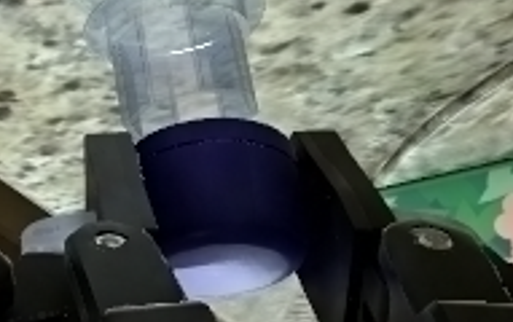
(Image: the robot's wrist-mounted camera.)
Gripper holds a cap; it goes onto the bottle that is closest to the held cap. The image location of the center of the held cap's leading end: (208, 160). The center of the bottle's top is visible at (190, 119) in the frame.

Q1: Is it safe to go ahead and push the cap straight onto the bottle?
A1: No. Swing the cap's rear end 4° right and 7° farther from the camera, pivoting on its leading end. Shift the cap 1.6 mm left and 2.7 mm closer to the camera. Then push it straight on.

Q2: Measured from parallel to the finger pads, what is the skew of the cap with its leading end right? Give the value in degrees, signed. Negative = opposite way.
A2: +1
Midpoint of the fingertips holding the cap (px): (204, 190)
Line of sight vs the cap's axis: 62°
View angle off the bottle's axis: 66°
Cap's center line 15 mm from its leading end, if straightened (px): (223, 243)
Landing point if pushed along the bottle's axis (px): (201, 123)
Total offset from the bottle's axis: 3.1 mm
